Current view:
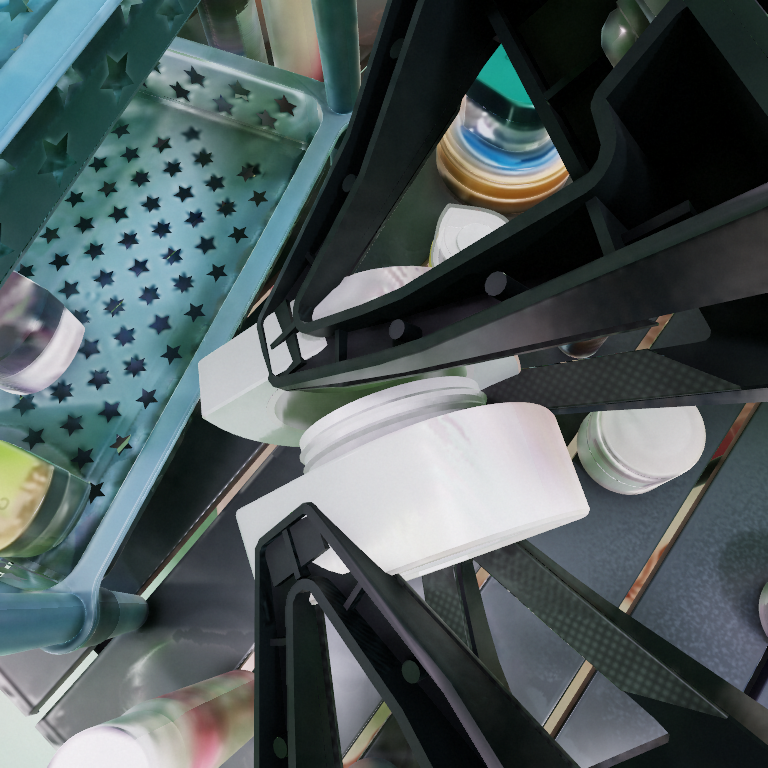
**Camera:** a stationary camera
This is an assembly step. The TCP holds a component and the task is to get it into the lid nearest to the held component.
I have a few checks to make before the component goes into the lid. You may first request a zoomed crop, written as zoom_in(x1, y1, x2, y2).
zoom_in(200, 270, 570, 640)
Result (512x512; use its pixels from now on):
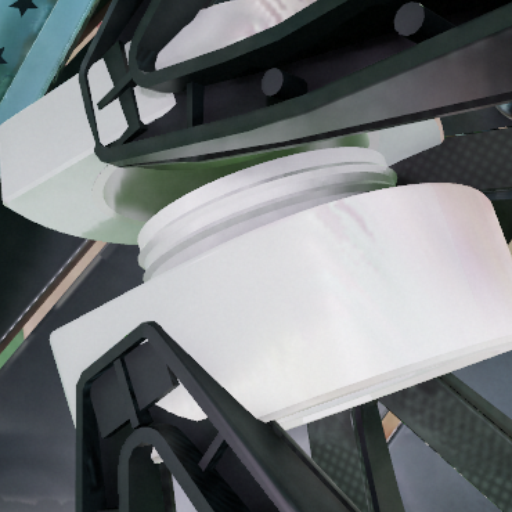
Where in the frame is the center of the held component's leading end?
[263, 205]
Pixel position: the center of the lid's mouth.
[238, 175]
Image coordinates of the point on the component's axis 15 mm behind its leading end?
[298, 309]
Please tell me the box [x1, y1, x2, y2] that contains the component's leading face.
[137, 146, 384, 254]
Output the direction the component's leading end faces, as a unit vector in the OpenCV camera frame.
[-0.31, -0.89, 0.32]
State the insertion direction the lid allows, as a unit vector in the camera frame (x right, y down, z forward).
[-0.21, -0.90, 0.37]
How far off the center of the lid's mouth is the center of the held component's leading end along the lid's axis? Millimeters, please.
5.3 mm
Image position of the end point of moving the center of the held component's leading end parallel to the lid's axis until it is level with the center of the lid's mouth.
[255, 170]
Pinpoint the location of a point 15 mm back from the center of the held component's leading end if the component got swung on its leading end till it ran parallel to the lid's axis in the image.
[287, 311]
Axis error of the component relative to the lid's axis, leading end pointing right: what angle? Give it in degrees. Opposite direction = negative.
-6
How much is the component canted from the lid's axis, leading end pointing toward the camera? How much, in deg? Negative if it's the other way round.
3
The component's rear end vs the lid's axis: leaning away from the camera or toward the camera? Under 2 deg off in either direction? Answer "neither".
Away
